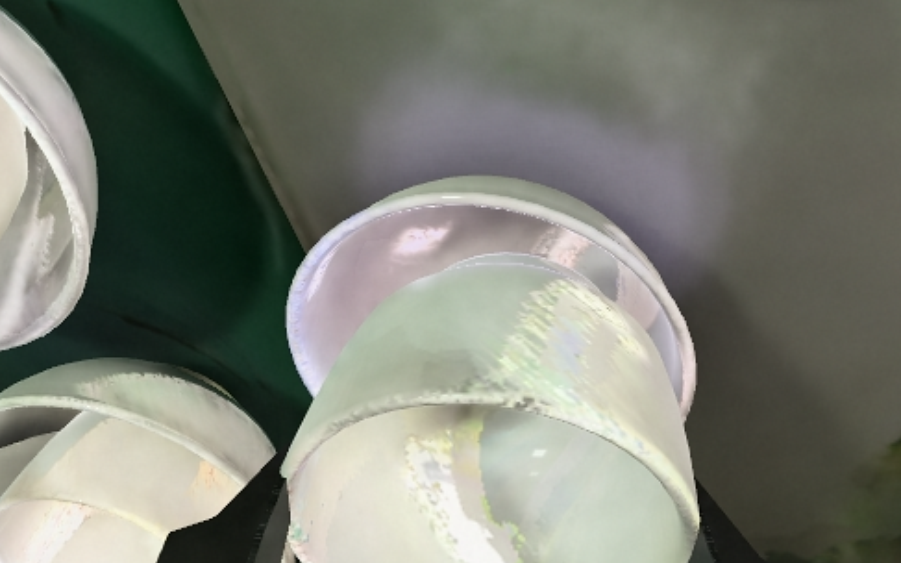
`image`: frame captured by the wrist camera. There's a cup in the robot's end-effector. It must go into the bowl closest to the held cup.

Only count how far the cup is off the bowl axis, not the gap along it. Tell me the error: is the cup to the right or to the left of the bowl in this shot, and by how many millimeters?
To the right, 4.1 millimeters
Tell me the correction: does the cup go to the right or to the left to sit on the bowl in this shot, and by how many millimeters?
To the left, 4.1 millimeters
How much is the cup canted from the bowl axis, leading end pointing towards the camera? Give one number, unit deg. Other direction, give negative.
+1
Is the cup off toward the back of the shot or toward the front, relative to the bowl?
Toward the front
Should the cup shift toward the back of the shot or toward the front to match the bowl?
Toward the back
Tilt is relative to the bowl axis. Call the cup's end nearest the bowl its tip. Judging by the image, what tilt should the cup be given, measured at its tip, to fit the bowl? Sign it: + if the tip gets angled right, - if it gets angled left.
4°
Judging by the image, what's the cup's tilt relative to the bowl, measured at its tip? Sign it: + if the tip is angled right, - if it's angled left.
-4°
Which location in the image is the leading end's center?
[516, 331]
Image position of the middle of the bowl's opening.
[486, 367]
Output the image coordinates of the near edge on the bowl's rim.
[525, 214]
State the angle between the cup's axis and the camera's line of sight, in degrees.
44
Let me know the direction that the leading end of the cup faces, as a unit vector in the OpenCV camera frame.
[0.09, -0.68, 0.73]
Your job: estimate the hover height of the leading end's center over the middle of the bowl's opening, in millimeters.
4.0
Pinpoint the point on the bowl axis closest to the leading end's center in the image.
[482, 380]
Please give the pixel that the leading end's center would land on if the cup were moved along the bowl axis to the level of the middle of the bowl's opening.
[519, 318]
